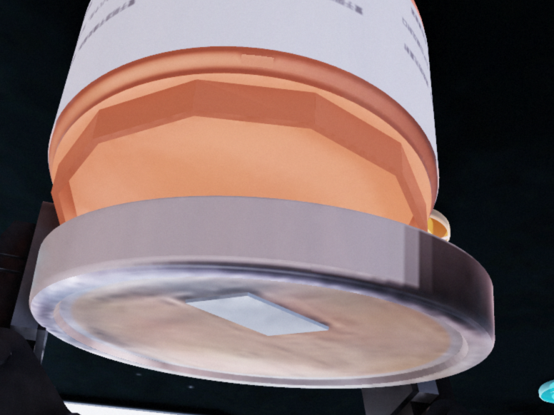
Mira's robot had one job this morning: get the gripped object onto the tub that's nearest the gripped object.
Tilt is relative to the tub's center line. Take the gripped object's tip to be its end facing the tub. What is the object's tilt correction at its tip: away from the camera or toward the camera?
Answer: The tip needs 10° away from the camera.
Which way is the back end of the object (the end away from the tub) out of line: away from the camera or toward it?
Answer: Away from the camera
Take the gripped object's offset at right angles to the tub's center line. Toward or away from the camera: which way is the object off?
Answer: Toward the camera
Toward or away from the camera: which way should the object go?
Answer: Away from the camera
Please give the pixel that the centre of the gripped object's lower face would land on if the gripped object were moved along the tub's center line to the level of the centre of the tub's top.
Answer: (266, 230)
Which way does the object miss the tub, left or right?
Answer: right
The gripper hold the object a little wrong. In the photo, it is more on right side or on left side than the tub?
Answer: Right side
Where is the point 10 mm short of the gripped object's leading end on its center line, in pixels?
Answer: (257, 341)
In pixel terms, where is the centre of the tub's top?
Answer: (237, 239)
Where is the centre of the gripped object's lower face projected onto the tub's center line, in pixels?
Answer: (232, 300)
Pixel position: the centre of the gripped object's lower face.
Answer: (262, 292)
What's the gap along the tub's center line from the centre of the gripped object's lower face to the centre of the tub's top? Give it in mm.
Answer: 14.8 mm
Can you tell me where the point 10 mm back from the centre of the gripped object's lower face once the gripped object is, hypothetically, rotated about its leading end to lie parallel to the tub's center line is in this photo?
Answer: (258, 338)
